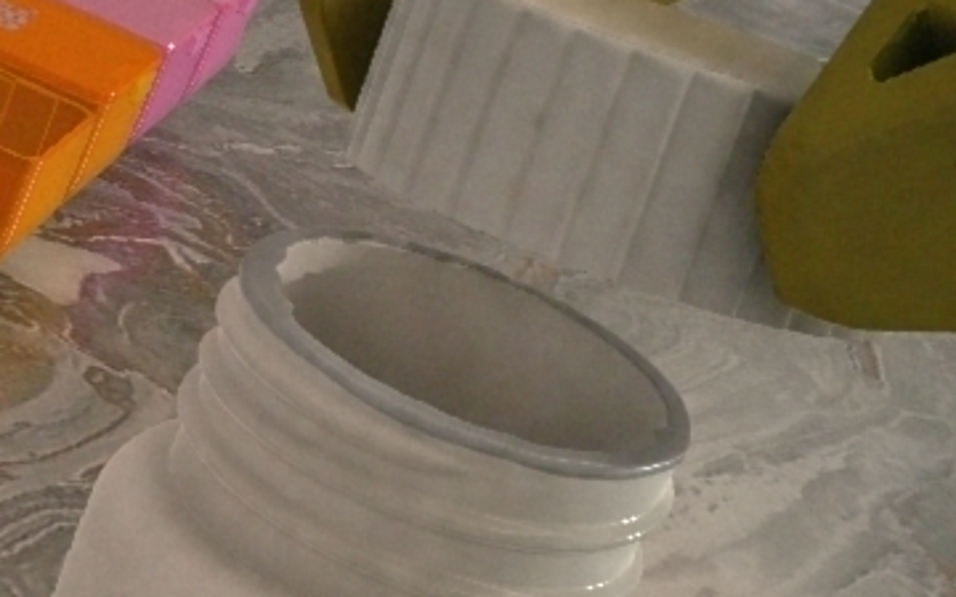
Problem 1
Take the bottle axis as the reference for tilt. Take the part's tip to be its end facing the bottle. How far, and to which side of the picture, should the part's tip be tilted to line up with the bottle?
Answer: 4° to the left
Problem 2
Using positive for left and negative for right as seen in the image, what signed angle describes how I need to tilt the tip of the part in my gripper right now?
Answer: 4°
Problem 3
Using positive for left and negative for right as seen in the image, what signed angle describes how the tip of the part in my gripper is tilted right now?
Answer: -4°
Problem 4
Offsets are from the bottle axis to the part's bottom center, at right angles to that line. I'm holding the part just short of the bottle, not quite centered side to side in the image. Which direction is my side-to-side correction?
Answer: Leftward.
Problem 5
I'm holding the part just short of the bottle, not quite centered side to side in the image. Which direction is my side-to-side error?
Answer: Rightward.
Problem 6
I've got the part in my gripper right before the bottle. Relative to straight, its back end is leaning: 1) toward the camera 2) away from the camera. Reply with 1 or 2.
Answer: 2
